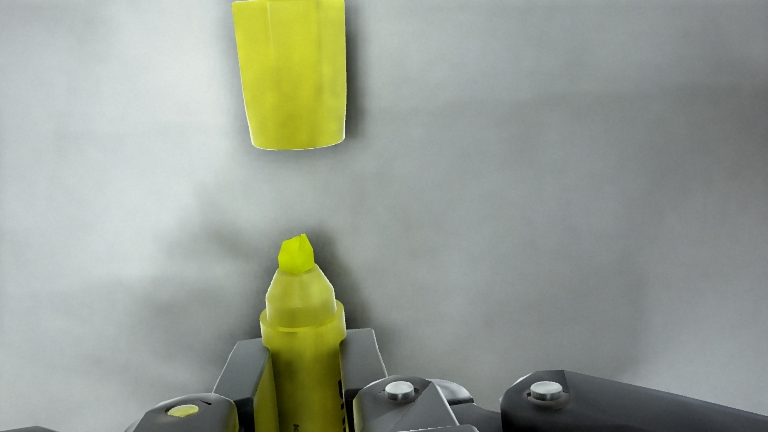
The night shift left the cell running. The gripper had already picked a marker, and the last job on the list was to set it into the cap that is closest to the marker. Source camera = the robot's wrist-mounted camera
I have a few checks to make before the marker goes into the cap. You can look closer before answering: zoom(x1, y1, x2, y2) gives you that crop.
zoom(140, 70, 430, 360)
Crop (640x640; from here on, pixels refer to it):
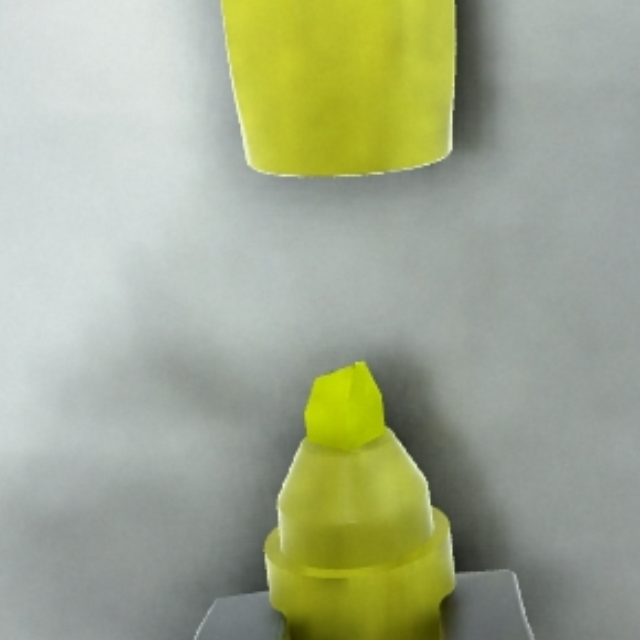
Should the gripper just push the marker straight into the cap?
Yes. It's lined up and straight, so slide it straight in.
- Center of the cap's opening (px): [350, 157]
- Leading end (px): [342, 359]
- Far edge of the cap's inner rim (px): [348, 143]
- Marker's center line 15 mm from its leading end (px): [360, 526]
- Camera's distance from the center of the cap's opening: 11.0 cm
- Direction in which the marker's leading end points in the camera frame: [-0.06, -0.96, -0.28]
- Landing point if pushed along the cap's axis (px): [325, 159]
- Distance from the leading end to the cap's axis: 2.0 mm
